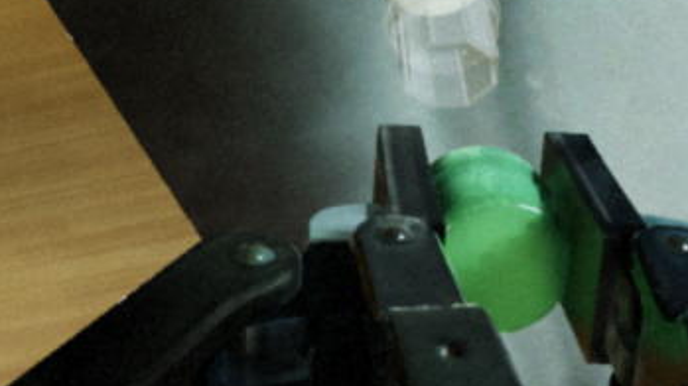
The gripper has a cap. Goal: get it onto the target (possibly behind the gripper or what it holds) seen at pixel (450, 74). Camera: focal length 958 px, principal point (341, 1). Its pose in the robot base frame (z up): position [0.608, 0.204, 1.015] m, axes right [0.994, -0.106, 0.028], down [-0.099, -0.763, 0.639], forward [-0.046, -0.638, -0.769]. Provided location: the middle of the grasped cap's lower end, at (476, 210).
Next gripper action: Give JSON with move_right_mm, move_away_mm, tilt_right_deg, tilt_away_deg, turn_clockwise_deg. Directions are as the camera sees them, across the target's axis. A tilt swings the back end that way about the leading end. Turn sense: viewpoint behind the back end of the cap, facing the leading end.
{"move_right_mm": -0.5, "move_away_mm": -0.2, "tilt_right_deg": -5, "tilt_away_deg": 24, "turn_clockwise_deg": 0}

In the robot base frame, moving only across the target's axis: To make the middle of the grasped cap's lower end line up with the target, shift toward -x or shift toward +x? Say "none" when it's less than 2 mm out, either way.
none

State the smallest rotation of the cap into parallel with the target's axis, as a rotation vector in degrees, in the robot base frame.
[24, -3, 0]

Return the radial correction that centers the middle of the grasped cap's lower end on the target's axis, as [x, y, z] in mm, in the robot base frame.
[-0.5, 0.2, 0.0]

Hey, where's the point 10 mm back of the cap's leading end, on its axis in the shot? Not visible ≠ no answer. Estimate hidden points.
(486, 239)

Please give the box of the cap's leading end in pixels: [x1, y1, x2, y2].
[405, 145, 547, 273]

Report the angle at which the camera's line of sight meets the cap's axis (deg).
29

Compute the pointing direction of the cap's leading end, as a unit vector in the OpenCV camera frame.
[-0.04, -0.27, 0.96]

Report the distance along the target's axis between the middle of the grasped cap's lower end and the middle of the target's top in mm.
34.3 mm

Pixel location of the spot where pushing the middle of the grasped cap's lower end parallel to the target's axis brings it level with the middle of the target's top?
(453, 74)
